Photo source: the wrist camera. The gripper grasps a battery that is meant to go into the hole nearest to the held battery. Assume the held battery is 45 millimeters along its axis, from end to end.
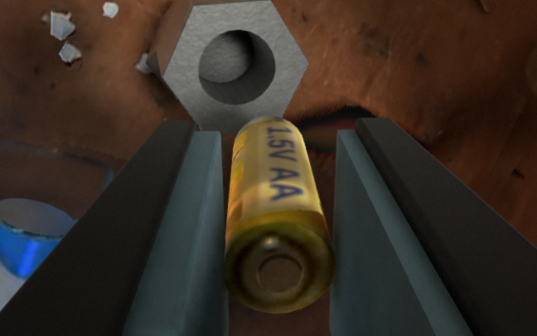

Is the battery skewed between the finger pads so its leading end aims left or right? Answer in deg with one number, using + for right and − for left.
0
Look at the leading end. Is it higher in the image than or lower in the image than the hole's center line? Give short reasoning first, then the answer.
Leading end at (268, 148), hole at (237, 70)
Gap along the axis ≈ 28.2 mm
Pushed straight in, it lands at (244, 113)
Its miss has a component of 43.0 px down in the image
Scale that way ≈ 4.05 px/mm
Offset = 43.0 / 4.05 = 10.6 mm
=> Lower
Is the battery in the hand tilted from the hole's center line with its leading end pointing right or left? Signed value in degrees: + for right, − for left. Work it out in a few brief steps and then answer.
Leading end at (268, 148)
30 mm back along its center line: (275, 218)
If it were straight, that would be at (313, 212)
The difference has a component of 36.9 px left
At about 6.54 px/mm, that's 36.9 / 6.54 = 5.6 mm
Its rear end leans asin(5.6 / 30) = 11° that way, so its leading end points right
=> 11
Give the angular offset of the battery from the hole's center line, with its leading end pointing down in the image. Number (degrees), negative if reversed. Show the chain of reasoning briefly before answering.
Leading end at (268, 148)
30 mm back along its center line: (275, 218)
If it were straight, that would be at (313, 212)
The difference has a component of 4.1 px down in the image
At about 6.08 px/mm, that's 4.1 / 6.08 = 0.7 mm
Its rear end leans asin(0.7 / 30) = 1° that way, so its leading end points up in the image
=> -1
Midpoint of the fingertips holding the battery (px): (276, 234)
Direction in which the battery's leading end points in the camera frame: [-0.02, -0.39, 0.92]
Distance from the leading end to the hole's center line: 10.7 mm
